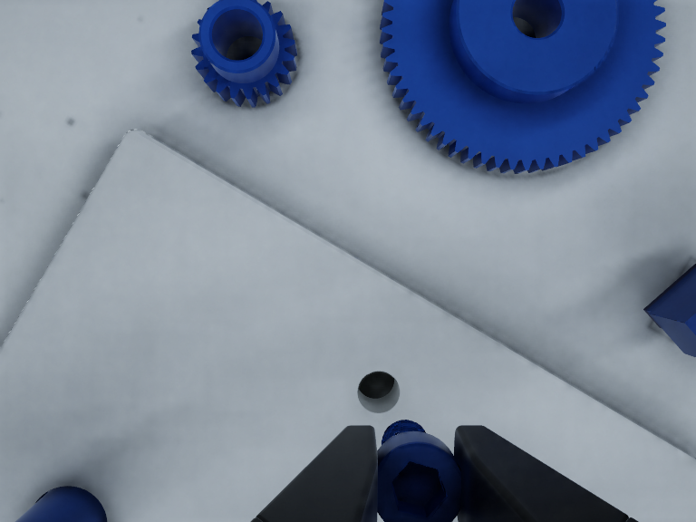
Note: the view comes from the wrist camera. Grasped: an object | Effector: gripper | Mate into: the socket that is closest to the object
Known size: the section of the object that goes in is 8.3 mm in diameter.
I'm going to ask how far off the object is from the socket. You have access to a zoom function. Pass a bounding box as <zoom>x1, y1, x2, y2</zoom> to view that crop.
<zoom>280, 322, 480, 522</zoom>
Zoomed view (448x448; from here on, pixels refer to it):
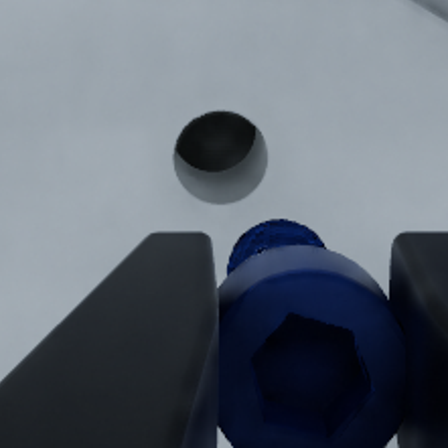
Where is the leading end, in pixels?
(278, 270)
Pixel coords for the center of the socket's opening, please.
(220, 157)
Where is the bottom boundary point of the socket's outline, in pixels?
(220, 204)
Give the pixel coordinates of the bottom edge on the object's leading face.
(278, 323)
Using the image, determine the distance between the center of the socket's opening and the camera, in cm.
16.3 cm
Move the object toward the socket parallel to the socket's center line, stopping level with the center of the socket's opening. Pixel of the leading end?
(250, 182)
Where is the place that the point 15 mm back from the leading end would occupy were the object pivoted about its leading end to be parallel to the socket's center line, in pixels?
(298, 329)
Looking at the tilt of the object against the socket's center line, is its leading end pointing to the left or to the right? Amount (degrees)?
1.3° right
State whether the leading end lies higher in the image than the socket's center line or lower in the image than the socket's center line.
lower
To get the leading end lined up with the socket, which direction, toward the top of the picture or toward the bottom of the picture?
up
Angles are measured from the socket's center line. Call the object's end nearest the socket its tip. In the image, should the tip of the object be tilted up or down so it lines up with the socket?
up
